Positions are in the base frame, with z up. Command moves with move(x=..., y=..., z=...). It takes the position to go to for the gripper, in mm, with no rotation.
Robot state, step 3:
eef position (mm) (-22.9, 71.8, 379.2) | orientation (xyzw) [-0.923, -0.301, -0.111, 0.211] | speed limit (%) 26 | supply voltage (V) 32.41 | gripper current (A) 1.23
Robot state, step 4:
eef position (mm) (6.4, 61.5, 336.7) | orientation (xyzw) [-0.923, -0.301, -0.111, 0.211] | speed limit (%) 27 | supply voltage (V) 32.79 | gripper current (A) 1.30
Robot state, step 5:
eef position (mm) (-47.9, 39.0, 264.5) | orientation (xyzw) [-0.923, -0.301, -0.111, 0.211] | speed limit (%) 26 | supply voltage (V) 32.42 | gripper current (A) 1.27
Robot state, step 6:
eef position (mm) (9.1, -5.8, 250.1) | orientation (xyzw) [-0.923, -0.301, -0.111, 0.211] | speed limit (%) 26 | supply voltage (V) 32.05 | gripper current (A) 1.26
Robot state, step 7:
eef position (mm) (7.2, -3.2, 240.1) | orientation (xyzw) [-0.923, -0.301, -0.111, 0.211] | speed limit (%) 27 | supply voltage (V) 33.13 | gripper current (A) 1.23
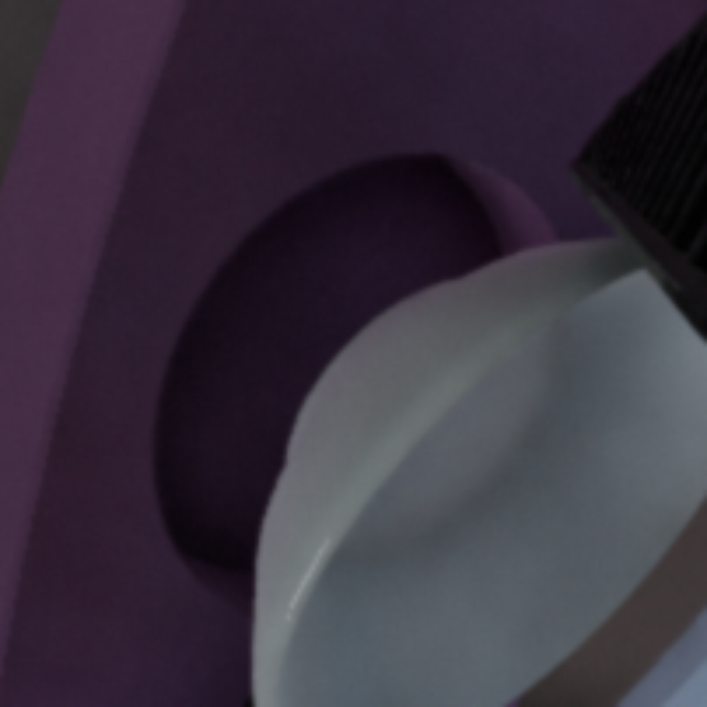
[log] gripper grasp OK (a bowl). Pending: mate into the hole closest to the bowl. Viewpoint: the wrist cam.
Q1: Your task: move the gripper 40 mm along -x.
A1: move(x=-32.8, y=-3.2, z=240.1)
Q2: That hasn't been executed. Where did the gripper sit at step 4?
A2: (6.4, 61.5, 336.7)
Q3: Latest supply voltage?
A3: 33.13 V
